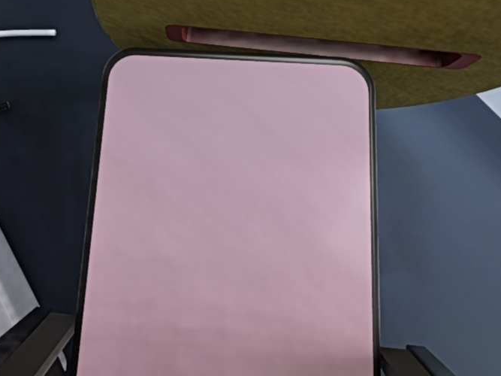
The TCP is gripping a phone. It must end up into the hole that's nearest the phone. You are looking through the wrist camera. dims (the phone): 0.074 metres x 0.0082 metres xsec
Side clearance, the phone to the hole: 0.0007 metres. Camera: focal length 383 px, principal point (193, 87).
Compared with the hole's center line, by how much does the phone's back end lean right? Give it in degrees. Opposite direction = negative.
2
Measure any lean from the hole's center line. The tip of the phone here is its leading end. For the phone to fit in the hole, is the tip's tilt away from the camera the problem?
No
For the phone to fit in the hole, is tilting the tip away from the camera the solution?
Yes
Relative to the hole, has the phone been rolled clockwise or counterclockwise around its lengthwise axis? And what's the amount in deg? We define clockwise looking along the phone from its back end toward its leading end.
0°
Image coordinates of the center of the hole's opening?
(315, 47)
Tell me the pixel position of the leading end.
(236, 53)
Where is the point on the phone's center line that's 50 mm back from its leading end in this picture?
(227, 240)
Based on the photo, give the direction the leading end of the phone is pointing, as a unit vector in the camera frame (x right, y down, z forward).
[0.07, -0.98, 0.18]
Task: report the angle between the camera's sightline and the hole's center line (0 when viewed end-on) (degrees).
64°
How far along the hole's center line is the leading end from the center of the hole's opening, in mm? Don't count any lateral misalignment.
4.2 mm
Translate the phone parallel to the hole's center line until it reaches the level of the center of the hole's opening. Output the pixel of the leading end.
(237, 40)
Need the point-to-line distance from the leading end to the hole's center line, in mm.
21.6 mm
